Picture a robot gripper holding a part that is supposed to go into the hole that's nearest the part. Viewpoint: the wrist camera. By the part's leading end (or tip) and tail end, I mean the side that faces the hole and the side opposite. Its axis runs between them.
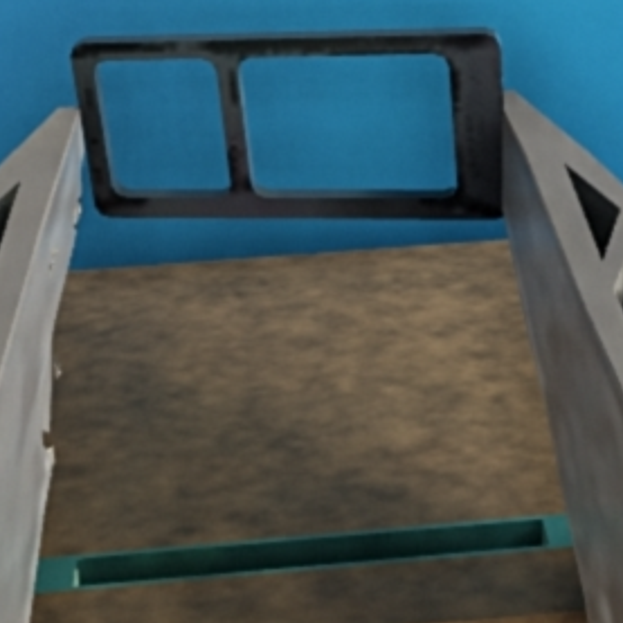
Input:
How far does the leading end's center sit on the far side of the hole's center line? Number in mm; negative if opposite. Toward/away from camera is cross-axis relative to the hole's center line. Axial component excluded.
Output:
+13

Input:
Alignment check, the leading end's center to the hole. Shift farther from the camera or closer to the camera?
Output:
Closer

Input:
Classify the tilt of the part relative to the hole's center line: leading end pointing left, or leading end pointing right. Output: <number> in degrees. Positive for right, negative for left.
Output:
+0.4

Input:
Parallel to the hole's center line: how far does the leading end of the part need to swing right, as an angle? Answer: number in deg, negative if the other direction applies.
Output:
-0.4

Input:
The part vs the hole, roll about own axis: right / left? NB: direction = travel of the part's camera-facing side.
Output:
Left

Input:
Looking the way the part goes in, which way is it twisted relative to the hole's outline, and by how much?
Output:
Clockwise, 9.8°

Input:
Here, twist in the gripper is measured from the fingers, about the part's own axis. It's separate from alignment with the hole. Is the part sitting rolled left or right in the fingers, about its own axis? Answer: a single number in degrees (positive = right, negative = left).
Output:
-9.2

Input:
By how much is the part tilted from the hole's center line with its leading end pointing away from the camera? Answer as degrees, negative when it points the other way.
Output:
+0.6

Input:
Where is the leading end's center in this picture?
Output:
x=301, y=214

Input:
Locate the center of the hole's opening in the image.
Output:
x=313, y=551

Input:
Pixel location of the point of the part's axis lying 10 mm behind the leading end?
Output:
x=294, y=88

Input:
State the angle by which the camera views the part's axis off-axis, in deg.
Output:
62.3

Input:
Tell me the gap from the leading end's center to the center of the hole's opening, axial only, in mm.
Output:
19

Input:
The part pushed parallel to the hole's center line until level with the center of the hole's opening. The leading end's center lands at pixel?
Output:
x=311, y=435

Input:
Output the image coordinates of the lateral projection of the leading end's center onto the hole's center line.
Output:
x=301, y=308
